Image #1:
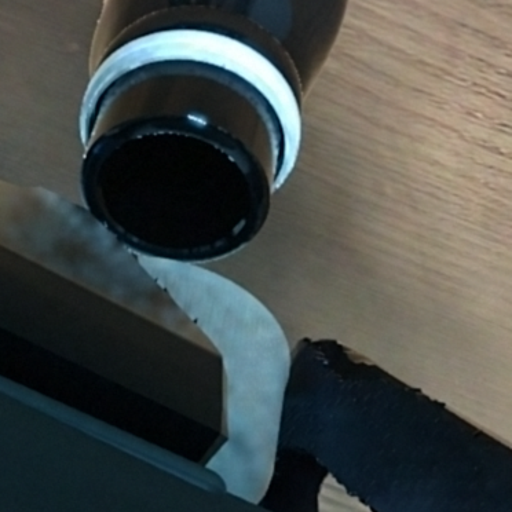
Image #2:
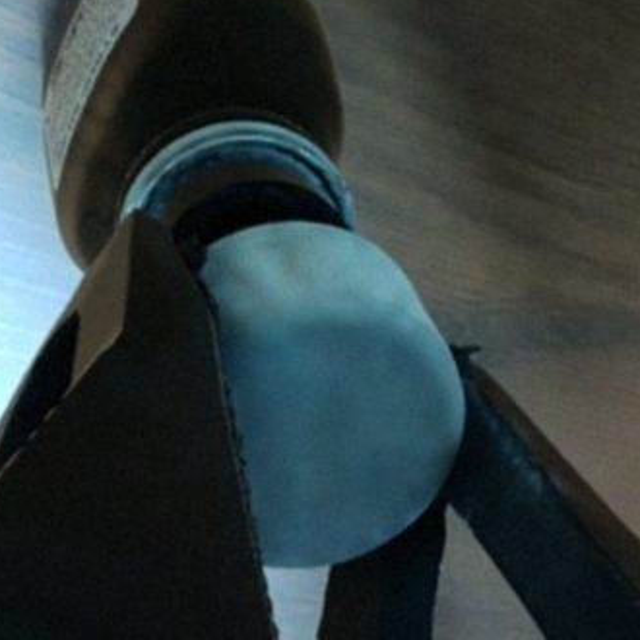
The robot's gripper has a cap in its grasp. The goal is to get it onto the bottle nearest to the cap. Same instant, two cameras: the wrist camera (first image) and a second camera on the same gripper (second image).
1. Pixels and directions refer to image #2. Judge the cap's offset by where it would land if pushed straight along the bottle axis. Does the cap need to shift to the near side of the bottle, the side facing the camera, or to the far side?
far
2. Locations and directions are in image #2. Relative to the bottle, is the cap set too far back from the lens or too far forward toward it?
Too far forward toward the lens, 2.7 mm.
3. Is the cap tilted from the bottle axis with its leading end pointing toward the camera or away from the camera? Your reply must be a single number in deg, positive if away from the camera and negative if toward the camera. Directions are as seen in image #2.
-0.5
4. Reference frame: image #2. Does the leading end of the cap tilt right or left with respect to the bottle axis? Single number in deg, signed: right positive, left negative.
-0.3
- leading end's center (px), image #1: (156, 350)
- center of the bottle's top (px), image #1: (172, 197)
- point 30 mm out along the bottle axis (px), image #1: (128, 383)
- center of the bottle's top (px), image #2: (257, 280)
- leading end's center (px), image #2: (281, 358)
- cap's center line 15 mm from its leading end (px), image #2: (315, 436)
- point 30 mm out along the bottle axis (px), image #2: (313, 410)
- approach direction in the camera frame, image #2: [-0.22, -0.35, 0.91]
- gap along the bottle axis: 23.2 mm
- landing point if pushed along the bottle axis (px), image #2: (241, 264)
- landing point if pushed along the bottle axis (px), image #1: (186, 212)
